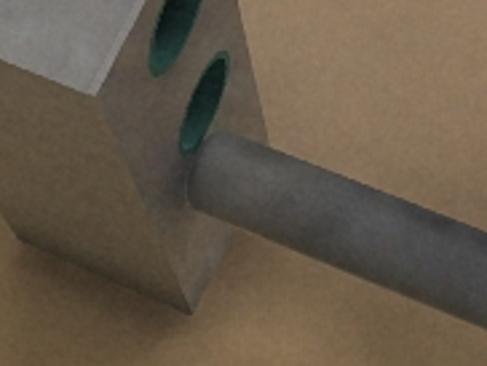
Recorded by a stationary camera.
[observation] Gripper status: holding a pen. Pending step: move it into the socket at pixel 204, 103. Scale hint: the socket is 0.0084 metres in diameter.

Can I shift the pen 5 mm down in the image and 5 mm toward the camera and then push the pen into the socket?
No. That move goes the wrong way. Shift the pen 5 mm up in the image and 5 mm toward the camera. Then slide it straight in.
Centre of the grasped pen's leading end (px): [199, 166]
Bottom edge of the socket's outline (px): [185, 149]
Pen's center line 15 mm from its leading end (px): [356, 228]
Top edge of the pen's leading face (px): [215, 125]
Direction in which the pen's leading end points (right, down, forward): [-0.86, -0.37, 0.34]
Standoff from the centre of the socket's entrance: 1 mm
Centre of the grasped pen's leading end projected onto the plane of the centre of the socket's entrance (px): [194, 163]
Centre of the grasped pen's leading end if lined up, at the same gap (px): [209, 105]
